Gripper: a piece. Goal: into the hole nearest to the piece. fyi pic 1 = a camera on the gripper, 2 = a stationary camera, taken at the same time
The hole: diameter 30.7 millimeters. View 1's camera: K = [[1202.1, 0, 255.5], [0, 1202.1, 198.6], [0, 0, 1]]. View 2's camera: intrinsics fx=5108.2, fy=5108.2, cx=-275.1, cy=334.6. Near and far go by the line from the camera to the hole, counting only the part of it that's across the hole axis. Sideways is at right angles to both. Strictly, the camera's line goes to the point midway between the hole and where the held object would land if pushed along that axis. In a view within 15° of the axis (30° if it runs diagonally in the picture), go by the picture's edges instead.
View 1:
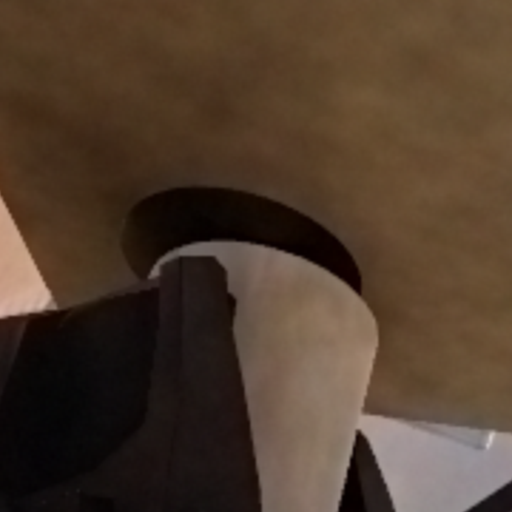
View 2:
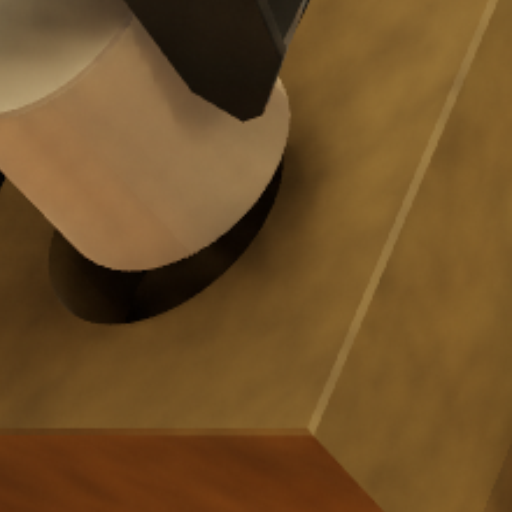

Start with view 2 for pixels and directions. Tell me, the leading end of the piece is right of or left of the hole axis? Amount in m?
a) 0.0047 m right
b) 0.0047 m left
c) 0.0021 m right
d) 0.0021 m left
a
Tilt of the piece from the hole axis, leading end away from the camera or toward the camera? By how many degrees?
away, 2 deg
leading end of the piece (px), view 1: (263, 307)
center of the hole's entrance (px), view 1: (239, 266)
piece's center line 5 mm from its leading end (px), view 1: (253, 342)
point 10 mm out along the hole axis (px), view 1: (218, 334)
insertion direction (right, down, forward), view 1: [0.24, -0.77, 0.59]
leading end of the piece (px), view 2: (180, 165)
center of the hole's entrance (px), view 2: (164, 211)
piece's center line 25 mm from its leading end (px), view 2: (56, 33)
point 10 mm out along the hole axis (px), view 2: (115, 157)
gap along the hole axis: 0.0035 m
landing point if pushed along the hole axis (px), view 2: (197, 184)
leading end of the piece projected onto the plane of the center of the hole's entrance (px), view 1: (270, 284)
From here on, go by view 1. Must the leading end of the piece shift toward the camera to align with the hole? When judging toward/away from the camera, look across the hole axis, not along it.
yes
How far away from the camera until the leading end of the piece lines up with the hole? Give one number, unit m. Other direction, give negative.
-0.0018
